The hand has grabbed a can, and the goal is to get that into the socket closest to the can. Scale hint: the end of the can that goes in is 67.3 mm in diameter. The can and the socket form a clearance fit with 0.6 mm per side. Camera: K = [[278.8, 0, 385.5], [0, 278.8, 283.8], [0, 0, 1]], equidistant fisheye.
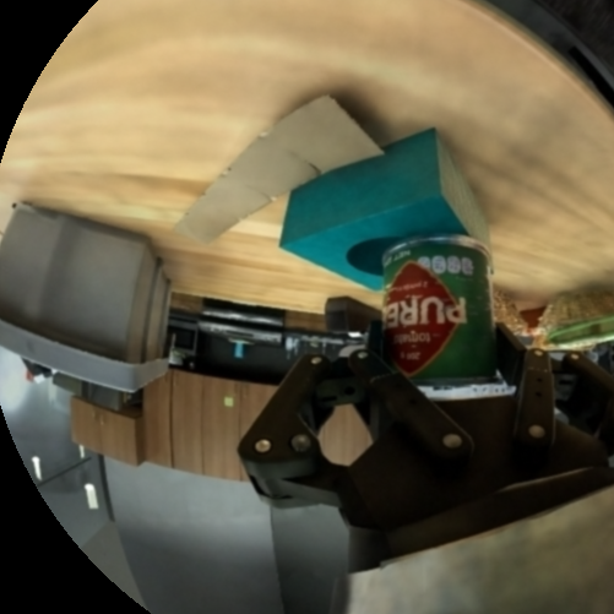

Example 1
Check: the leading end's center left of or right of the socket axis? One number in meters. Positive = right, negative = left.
0.0242

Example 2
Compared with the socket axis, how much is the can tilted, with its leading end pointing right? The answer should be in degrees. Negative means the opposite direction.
-1

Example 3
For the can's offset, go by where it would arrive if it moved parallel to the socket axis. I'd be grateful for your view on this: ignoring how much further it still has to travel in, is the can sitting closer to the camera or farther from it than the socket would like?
closer

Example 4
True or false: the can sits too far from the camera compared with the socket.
False

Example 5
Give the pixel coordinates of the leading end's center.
[436, 259]

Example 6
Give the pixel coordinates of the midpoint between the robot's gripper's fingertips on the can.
[436, 331]

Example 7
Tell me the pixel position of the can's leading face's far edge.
[433, 277]

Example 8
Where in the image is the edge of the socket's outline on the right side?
[450, 260]

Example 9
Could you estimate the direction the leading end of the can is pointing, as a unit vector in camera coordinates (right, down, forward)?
[0.03, -0.95, 0.32]

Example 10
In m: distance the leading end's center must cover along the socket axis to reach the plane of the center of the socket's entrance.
0.0021 m

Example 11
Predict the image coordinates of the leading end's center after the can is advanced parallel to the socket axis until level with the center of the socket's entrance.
[436, 255]

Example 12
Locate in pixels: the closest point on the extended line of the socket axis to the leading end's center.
[398, 263]
